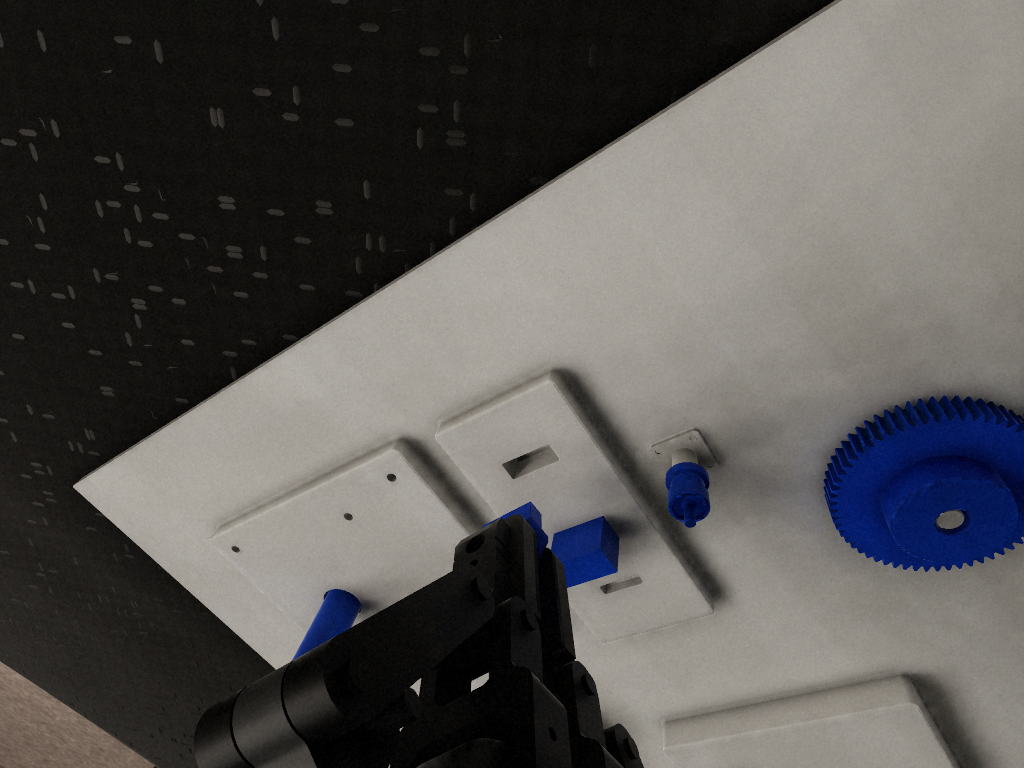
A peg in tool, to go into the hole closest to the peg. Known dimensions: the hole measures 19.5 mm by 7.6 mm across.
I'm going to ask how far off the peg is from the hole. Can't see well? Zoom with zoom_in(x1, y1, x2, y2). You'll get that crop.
zoom_in(470, 420, 600, 550)
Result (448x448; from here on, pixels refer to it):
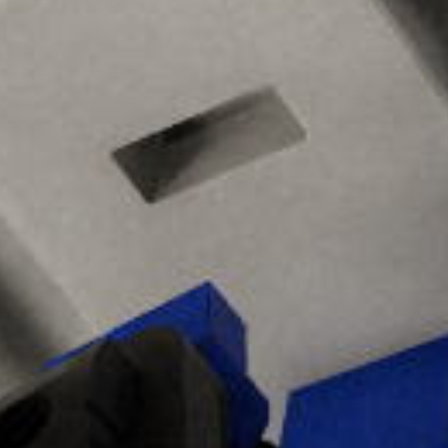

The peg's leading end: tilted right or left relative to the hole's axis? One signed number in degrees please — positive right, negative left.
-8

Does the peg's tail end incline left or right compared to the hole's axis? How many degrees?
8° right

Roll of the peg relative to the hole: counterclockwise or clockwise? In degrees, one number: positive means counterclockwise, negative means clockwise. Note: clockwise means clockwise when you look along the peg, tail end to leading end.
0

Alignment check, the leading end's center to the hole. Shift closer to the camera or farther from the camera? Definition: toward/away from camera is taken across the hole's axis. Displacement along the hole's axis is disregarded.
closer

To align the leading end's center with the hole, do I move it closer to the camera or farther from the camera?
closer

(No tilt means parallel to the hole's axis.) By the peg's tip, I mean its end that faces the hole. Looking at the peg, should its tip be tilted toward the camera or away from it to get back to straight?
toward

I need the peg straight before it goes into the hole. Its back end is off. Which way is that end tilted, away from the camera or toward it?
Toward the camera.

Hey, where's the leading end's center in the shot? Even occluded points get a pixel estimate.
(144, 345)

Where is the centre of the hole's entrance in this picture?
(208, 146)

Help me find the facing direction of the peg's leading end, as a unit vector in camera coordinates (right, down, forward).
[0.03, -0.46, 0.89]

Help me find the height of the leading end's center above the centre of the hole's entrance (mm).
24.5

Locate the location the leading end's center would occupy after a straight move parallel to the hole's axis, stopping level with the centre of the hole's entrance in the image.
(188, 179)
